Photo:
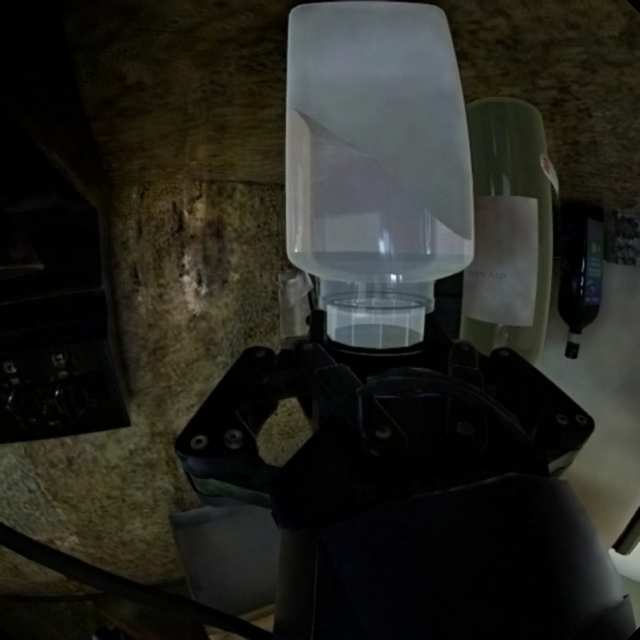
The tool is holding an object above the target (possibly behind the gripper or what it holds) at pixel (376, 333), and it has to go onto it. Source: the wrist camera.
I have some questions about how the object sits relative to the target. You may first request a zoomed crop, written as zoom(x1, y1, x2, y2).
zoom(280, 230, 470, 420)
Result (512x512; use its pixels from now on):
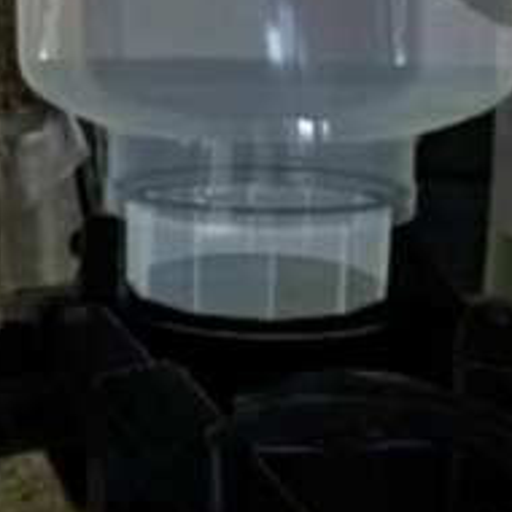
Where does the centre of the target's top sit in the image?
[258, 280]
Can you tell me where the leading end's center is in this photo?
[262, 302]
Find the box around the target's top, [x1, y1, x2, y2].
[129, 251, 388, 320]
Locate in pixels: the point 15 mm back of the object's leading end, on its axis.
[258, 379]
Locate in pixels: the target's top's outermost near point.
[257, 320]
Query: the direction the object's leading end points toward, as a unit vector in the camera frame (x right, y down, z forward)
[0.00, -0.99, -0.14]
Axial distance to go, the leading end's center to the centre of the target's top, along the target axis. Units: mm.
4 mm
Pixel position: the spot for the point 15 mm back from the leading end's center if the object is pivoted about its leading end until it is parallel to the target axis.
[258, 377]
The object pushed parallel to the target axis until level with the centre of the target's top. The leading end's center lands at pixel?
[262, 279]
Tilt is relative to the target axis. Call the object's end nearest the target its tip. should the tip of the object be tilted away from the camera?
no
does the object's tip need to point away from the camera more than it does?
no
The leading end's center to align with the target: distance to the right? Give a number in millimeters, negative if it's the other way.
-1
